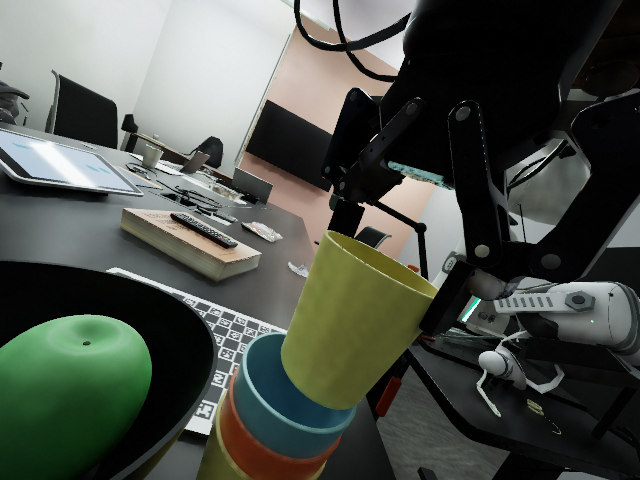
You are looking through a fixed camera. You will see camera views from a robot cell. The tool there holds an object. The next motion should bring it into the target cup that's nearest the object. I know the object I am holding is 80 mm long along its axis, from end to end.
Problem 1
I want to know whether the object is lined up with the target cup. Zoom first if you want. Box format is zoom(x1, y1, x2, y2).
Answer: zoom(190, 180, 490, 480)
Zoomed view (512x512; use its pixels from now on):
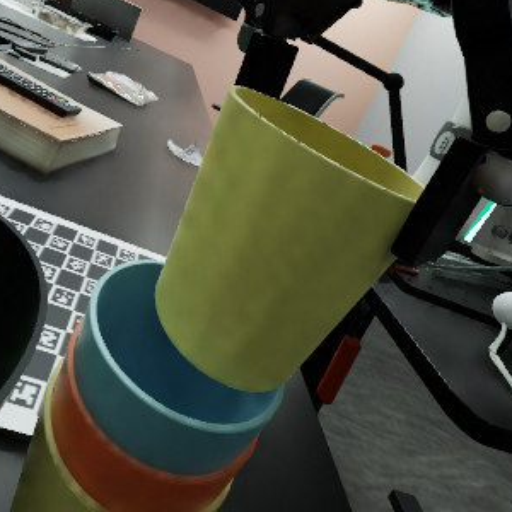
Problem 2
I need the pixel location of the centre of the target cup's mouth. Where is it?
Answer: (190, 327)
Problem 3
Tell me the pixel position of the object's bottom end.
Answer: (223, 321)
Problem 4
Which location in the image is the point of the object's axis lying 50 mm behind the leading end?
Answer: (287, 211)
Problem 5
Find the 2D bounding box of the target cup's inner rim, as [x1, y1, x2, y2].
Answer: [97, 263, 278, 423]
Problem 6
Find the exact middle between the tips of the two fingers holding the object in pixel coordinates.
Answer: (303, 196)
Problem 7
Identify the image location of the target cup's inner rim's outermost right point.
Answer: (278, 385)
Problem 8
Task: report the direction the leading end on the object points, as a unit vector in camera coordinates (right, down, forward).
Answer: [-0.45, 0.87, 0.17]
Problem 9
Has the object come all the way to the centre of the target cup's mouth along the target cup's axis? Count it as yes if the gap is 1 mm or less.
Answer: no
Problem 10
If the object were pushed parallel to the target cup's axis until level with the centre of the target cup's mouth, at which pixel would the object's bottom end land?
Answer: (215, 336)
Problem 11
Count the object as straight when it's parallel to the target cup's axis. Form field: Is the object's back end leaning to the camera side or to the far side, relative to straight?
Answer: The back end leans 2° to the camera side.
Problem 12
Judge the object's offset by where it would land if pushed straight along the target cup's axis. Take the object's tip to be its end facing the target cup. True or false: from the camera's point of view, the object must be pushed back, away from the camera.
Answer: False
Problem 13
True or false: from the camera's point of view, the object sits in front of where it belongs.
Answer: False
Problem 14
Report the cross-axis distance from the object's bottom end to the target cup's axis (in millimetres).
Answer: 10.4 mm
